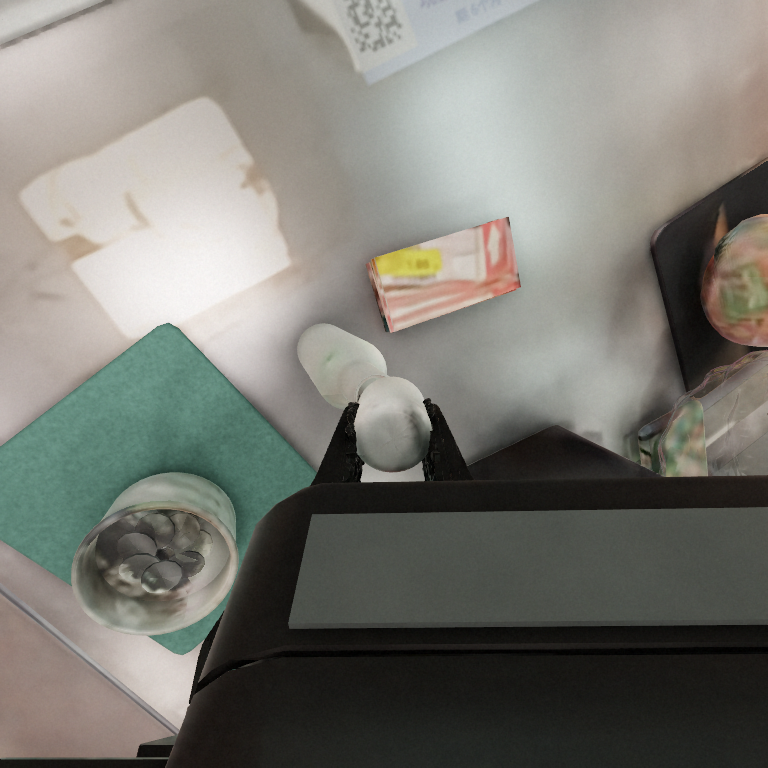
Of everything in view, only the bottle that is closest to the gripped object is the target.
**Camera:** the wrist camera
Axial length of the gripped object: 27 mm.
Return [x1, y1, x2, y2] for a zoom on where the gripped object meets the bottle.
[300, 350, 450, 500]
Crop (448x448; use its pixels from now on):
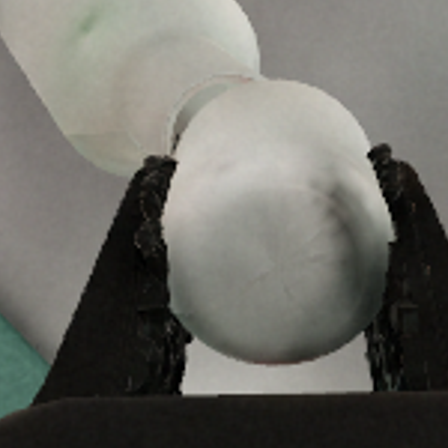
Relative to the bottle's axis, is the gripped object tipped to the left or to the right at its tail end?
Left
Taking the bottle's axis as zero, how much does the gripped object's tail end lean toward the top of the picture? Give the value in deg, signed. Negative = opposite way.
-1
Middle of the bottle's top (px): [225, 137]
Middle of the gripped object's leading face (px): [273, 177]
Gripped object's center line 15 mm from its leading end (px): [274, 222]
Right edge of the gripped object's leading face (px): [374, 178]
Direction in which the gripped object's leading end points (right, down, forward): [0.01, -0.26, 0.97]
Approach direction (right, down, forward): [-0.30, -0.22, 0.93]
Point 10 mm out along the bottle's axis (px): [248, 157]
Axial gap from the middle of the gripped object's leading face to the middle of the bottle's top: 20.0 mm
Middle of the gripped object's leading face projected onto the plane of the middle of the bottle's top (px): [225, 134]
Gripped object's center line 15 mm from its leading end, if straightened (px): [319, 217]
